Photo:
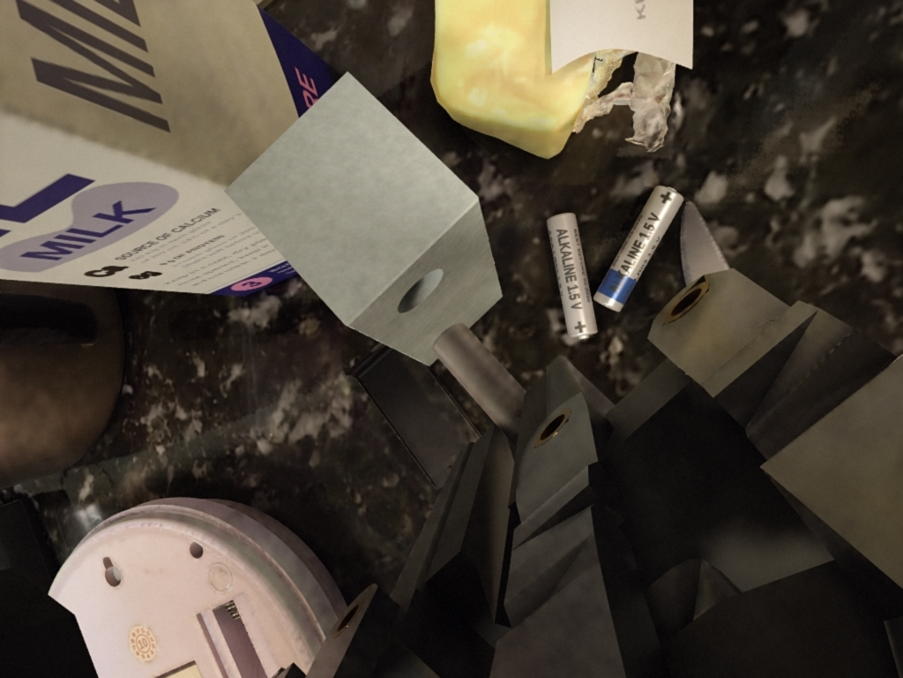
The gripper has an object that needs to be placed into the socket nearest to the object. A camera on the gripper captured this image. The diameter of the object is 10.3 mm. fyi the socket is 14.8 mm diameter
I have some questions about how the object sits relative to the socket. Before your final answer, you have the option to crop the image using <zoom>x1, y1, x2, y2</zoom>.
<zoom>320, 220, 560, 460</zoom>
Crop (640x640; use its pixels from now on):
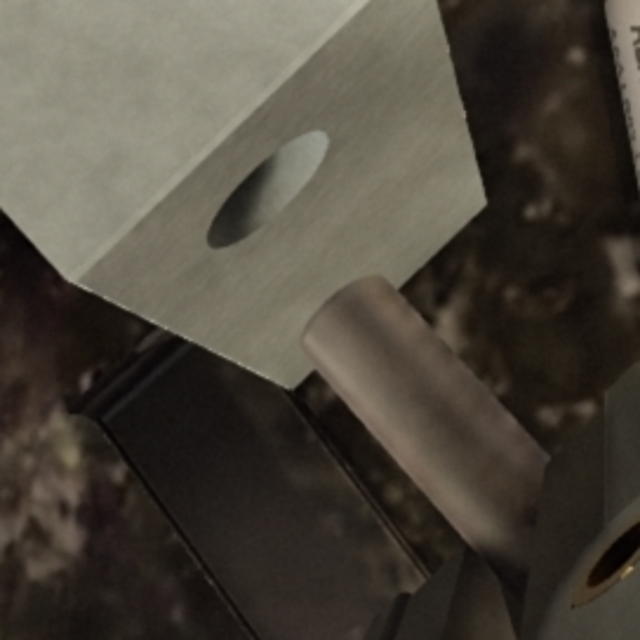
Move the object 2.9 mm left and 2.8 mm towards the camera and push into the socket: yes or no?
No. That move goes the wrong way. Tilt the object's tail end 6.3 deg away from the camera, pivoting on its leading end. Shift the object 2.9 mm right and 2.8 mm towards the camera. Then push it straight in.
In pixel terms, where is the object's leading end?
(337, 308)
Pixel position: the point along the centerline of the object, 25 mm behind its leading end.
(520, 512)
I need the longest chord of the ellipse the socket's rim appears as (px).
162 px
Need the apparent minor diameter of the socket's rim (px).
48 px
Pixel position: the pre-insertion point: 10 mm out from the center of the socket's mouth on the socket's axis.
(342, 267)
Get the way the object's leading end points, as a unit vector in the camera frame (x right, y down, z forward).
[-0.64, -0.71, 0.30]
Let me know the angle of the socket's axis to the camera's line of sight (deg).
72.8 deg
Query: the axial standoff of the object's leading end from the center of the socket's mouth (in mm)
11.9 mm
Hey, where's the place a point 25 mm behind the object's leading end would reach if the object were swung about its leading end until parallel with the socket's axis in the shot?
(528, 508)
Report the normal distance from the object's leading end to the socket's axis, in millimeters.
4.0 mm
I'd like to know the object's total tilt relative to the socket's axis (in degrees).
6.5 deg
